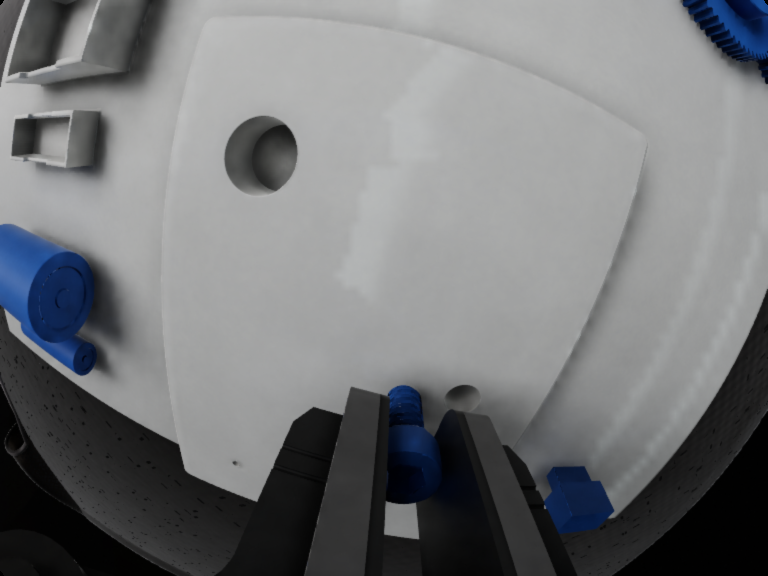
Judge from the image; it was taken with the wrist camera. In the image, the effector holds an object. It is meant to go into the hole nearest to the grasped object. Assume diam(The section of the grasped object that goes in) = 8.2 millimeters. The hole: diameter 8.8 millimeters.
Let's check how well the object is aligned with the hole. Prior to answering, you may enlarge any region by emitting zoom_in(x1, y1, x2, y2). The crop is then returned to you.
zoom_in(280, 316, 540, 576)
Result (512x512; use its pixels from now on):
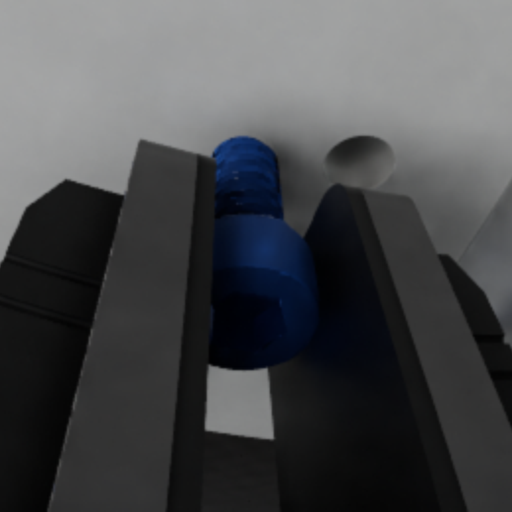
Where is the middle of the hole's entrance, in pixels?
[359, 165]
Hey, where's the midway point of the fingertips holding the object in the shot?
[244, 295]
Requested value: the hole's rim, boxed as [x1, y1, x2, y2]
[324, 137, 394, 191]
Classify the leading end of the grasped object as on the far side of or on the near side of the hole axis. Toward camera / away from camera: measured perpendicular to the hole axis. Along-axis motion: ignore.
Near side
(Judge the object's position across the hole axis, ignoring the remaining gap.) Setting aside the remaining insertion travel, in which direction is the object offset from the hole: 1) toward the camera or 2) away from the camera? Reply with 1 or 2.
1
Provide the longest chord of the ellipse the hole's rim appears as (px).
70
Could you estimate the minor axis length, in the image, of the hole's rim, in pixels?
53
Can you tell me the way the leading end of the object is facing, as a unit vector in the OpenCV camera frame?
[0.05, -0.17, 0.98]
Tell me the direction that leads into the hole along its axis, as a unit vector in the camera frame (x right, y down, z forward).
[0.07, -0.34, 0.94]
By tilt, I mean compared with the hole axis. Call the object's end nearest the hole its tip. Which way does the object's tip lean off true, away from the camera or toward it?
Away
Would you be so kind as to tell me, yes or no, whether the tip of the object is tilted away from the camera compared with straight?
Yes
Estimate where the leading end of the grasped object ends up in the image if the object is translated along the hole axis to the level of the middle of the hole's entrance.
[244, 154]
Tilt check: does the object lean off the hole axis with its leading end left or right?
Left
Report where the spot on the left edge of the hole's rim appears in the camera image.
[324, 169]
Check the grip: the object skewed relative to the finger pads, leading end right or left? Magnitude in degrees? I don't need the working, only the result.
3° right
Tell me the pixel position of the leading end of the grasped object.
[244, 164]
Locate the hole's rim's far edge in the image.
[360, 191]
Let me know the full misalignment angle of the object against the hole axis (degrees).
10
